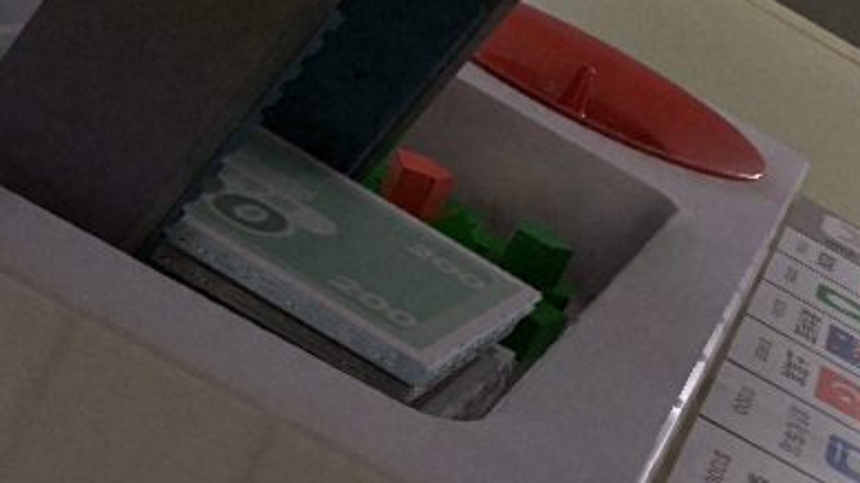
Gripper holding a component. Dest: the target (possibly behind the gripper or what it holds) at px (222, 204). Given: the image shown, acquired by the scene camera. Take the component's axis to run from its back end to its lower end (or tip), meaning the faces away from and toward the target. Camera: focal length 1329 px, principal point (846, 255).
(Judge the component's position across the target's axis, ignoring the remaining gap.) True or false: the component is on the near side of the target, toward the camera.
True
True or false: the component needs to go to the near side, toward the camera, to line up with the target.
False
